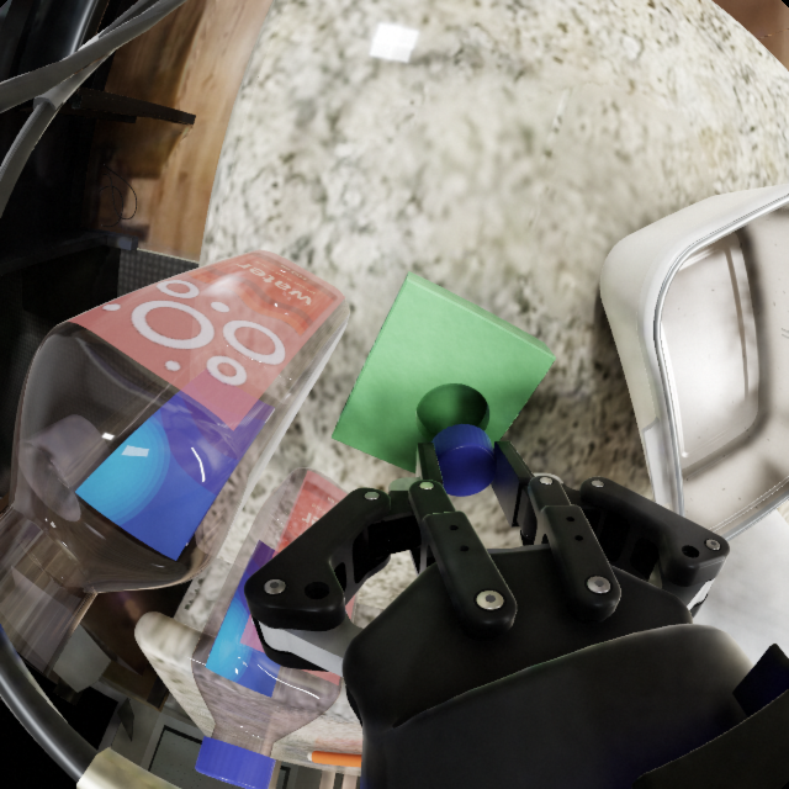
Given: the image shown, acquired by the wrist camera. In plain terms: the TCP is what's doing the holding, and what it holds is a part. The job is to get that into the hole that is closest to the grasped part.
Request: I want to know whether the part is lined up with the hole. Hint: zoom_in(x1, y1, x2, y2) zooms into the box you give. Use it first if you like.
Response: zoom_in(370, 350, 550, 530)
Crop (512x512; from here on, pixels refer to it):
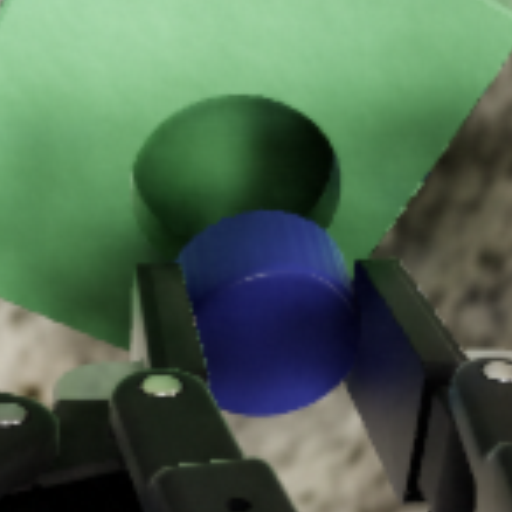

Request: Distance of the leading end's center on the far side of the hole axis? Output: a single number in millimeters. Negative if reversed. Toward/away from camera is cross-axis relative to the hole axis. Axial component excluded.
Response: 18

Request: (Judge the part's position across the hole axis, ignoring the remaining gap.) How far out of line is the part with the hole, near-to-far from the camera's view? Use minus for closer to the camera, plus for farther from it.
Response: +18 mm

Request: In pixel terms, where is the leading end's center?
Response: (257, 289)

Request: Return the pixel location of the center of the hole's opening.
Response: (235, 191)

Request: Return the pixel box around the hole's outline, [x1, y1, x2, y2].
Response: [130, 95, 341, 277]

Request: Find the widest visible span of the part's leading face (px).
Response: 183 px

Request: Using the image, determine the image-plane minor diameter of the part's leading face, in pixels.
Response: 148 px

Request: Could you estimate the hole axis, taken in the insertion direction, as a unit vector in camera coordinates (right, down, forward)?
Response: [0.08, -0.45, 0.89]

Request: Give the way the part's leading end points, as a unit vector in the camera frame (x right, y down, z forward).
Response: [0.01, -0.43, 0.90]

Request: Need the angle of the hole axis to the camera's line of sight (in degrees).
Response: 31°

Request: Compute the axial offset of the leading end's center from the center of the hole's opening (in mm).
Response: 3 mm

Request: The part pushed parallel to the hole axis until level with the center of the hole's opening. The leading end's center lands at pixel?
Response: (256, 277)
